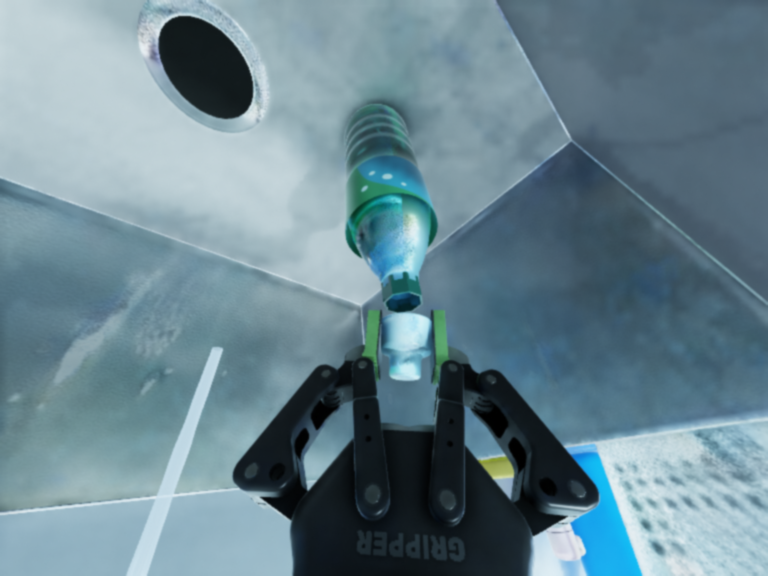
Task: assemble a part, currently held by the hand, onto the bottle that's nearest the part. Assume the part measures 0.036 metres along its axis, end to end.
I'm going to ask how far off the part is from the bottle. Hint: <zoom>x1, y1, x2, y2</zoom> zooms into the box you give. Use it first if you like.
<zoom>320, 260, 470, 410</zoom>
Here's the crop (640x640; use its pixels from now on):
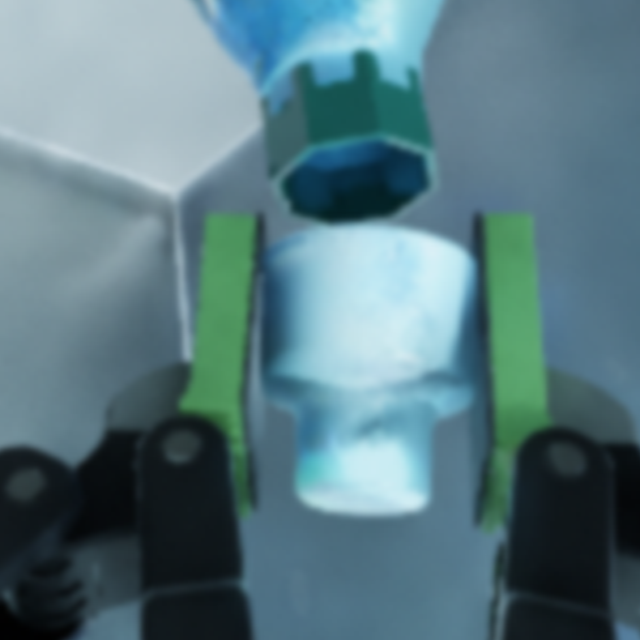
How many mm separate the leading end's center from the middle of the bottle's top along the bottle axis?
16.3 mm
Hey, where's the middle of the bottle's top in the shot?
[355, 184]
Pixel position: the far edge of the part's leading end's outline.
[375, 305]
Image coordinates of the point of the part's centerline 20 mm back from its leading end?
[364, 392]
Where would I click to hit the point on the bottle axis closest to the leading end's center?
[370, 271]
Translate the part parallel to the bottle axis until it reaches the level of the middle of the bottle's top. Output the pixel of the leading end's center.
[353, 179]
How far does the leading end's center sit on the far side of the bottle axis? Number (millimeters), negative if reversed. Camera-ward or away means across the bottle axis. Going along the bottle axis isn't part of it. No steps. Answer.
-1.6
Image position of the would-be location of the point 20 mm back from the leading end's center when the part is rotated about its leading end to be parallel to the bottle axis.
[387, 386]
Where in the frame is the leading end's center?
[367, 266]
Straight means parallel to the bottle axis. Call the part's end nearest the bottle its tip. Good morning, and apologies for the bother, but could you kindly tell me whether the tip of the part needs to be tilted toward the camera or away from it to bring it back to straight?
Away
